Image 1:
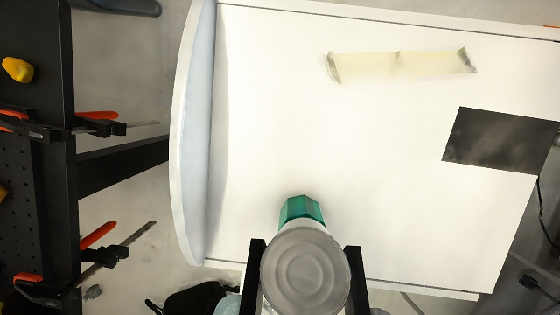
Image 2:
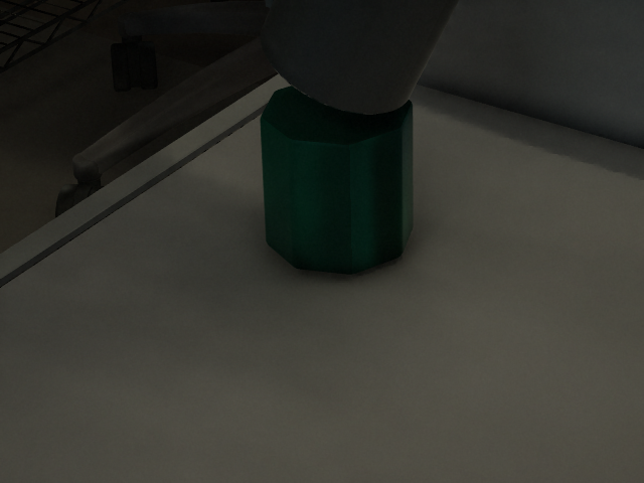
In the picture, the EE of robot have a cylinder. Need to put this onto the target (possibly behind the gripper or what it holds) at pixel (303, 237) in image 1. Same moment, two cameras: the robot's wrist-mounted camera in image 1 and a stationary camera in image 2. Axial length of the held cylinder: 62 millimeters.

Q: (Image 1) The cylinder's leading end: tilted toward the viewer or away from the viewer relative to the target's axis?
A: away

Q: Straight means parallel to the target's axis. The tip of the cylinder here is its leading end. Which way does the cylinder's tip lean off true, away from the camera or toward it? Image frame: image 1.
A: Away

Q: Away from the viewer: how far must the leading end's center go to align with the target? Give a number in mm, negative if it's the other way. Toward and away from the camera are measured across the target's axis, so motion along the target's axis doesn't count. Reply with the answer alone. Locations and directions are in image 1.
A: 0.1

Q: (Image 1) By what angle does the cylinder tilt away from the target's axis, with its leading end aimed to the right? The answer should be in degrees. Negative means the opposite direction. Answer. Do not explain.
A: 1
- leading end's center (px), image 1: x=303, y=247
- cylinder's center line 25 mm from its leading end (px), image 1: x=303, y=255
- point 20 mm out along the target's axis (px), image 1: x=304, y=253
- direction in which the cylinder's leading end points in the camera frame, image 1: [0.10, 0.19, 0.98]
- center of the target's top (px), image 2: x=336, y=107
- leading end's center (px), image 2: x=335, y=63
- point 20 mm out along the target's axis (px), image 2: x=334, y=39
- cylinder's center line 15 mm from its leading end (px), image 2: x=356, y=18
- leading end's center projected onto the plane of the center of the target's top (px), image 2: x=336, y=107
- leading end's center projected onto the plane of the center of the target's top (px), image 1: x=302, y=237
